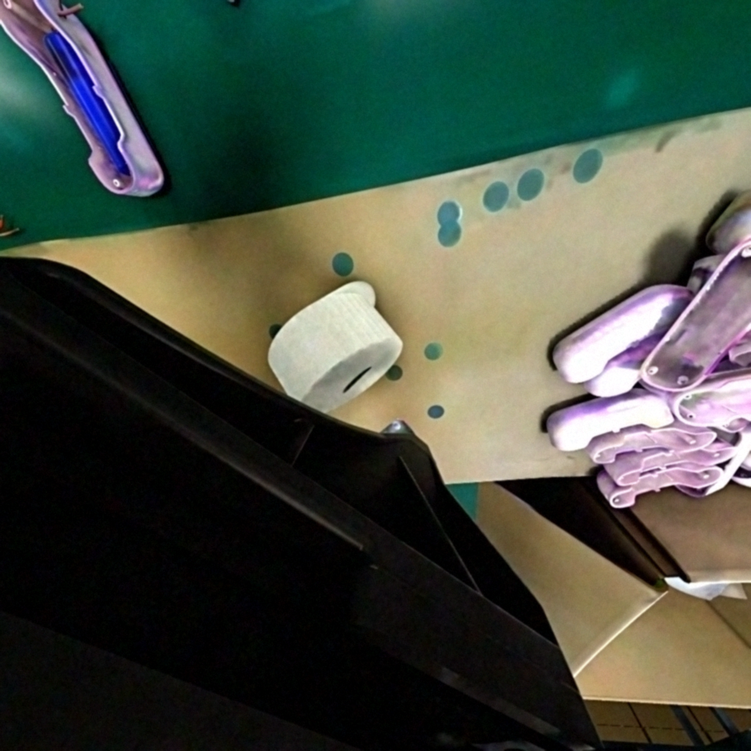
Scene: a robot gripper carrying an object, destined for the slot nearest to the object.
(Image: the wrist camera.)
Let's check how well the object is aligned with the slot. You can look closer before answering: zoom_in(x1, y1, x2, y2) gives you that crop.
zoom_in(290, 310, 420, 440)
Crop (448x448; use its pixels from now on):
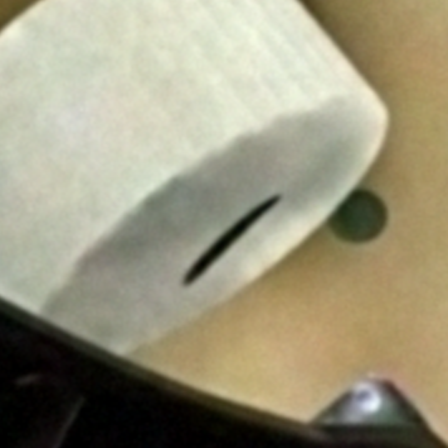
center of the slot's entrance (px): (223, 243)
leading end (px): (334, 401)
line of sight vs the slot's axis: 73°
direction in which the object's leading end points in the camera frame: [-0.59, -0.77, 0.23]
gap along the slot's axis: 32.9 mm
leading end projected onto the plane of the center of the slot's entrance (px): (218, 239)
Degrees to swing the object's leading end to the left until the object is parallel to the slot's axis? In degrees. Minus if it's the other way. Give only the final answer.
0
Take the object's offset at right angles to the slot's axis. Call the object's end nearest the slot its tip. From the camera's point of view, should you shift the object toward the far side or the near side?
The far side
